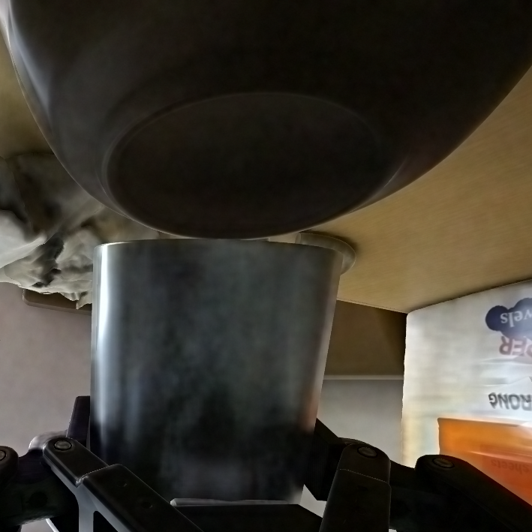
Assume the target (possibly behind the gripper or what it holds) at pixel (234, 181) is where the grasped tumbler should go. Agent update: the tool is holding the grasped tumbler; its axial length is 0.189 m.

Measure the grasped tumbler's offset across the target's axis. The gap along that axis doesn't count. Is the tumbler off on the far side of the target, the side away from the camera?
No
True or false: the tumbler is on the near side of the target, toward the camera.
True
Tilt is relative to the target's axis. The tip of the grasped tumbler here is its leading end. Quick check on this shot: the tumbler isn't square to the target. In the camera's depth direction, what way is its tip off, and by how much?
Toward the camera, 15°
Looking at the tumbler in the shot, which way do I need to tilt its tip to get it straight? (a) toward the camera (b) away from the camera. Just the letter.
b
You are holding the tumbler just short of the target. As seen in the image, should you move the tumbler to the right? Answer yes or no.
Yes
